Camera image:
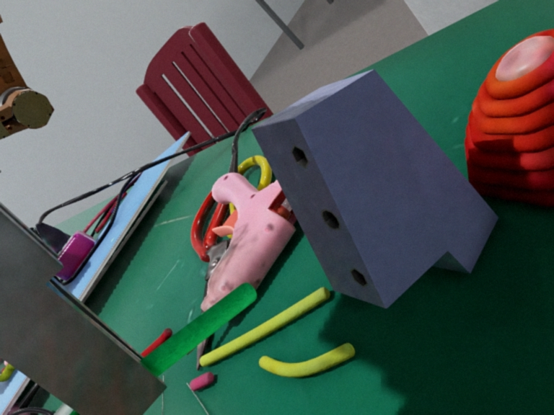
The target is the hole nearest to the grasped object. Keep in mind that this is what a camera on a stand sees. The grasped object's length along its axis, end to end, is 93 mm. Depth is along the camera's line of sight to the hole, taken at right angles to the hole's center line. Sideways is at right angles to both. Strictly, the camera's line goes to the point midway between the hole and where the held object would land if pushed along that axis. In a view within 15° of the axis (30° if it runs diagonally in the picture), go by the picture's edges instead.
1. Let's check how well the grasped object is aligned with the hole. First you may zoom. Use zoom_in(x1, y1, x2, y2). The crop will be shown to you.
zoom_in(170, 170, 410, 410)
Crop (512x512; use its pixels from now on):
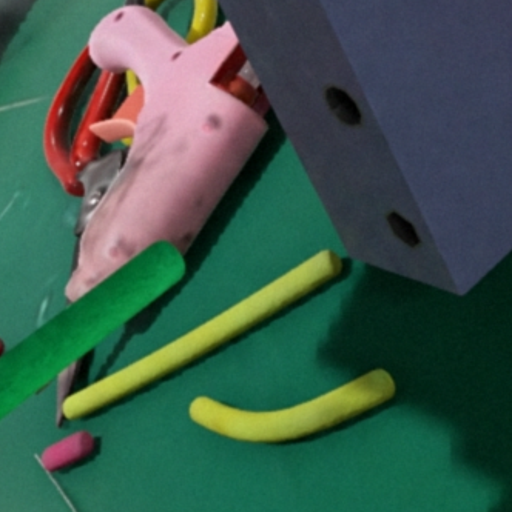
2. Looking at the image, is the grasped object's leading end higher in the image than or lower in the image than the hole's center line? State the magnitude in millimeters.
2.0 mm lower
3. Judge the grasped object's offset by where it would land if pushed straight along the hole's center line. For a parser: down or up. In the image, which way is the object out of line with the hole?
down
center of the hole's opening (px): (343, 106)
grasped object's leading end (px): (176, 253)
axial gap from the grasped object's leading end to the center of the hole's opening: 34.5 mm
